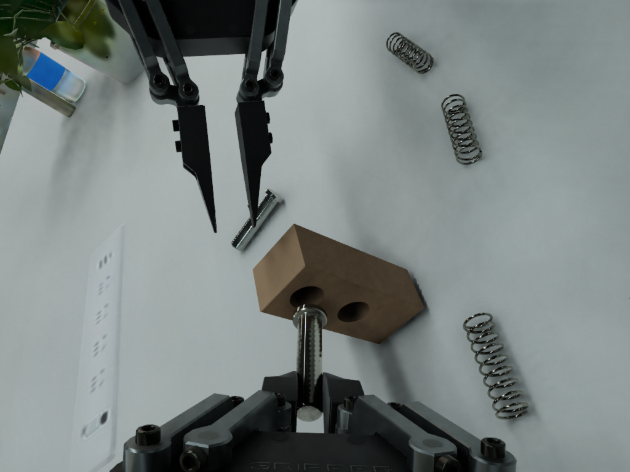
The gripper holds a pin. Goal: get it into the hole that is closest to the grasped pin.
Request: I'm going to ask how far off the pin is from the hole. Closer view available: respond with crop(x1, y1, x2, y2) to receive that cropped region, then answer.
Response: crop(250, 230, 460, 440)
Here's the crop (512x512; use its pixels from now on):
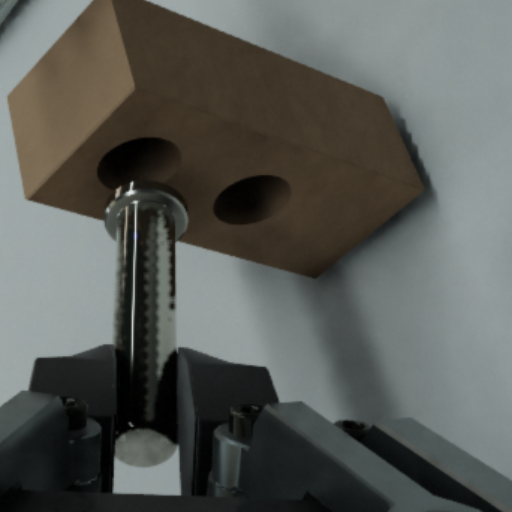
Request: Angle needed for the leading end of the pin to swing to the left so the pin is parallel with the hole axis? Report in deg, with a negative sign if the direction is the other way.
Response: +10
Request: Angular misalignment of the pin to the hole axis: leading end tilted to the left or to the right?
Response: right
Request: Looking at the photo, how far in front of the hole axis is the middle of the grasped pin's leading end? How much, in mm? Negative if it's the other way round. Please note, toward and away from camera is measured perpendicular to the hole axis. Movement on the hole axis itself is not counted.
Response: -1.8
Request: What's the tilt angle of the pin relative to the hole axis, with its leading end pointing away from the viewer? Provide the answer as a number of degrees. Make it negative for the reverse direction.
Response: +15
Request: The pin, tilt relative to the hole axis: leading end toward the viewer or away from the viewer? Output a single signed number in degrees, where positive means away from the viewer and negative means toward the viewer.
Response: +15
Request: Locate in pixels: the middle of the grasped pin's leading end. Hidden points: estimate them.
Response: (146, 210)
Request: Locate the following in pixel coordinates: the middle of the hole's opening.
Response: (139, 165)
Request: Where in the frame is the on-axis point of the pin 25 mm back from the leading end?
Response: (144, 300)
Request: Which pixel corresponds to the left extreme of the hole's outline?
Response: (97, 176)
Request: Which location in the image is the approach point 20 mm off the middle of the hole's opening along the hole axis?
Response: (160, 244)
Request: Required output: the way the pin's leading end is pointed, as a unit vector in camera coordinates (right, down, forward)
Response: [0.00, -0.55, 0.84]
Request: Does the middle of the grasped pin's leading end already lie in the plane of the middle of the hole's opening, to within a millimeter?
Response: no
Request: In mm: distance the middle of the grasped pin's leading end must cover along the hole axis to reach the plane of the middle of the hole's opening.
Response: 10.1 mm
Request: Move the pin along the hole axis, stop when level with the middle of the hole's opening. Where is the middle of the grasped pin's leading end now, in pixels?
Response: (136, 171)
